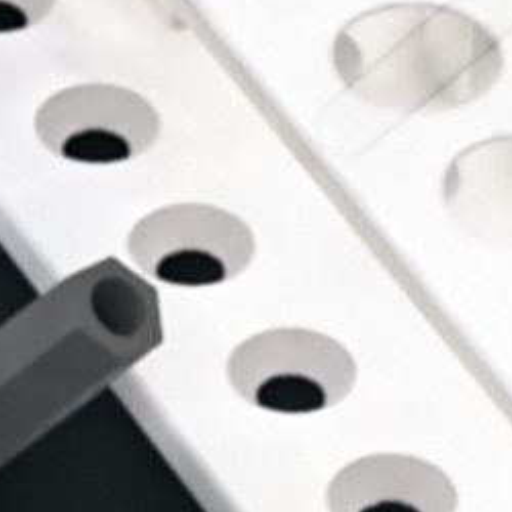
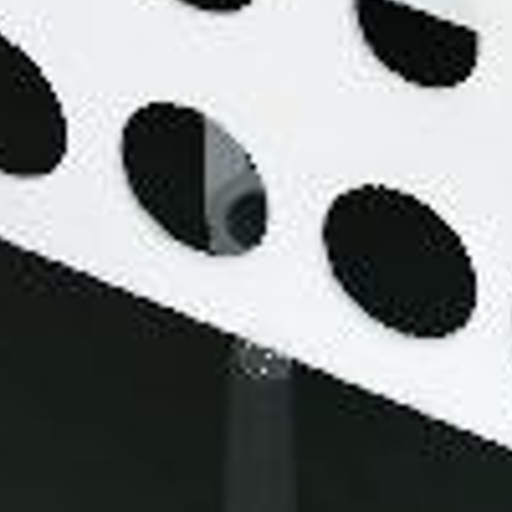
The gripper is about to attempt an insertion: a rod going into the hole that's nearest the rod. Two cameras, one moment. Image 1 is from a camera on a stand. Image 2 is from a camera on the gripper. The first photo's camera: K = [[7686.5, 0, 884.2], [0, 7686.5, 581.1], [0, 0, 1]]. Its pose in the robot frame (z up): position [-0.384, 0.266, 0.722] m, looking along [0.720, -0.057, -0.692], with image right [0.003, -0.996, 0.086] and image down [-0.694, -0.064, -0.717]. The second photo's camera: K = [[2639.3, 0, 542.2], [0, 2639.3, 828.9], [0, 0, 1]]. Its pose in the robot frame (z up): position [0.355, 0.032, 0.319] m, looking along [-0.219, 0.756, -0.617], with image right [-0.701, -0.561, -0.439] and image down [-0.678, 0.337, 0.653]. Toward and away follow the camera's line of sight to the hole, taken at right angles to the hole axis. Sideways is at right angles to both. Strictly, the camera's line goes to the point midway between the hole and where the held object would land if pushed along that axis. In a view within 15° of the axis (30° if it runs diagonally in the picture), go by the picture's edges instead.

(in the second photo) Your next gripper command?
It's lined up and straight, so push it straight in.
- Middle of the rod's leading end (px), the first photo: [333, 138]
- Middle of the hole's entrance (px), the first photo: [118, 307]
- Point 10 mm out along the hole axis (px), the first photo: [159, 275]
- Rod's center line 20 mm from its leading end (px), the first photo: [418, 67]
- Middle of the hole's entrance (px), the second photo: [256, 221]
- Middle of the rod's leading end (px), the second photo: [260, 349]
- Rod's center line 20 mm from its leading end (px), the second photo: [260, 412]
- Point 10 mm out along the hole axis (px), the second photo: [258, 244]
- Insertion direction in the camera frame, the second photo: [-0.11, -0.52, 0.85]
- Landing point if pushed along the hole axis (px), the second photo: [253, 219]
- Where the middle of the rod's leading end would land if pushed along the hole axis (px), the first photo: [118, 303]
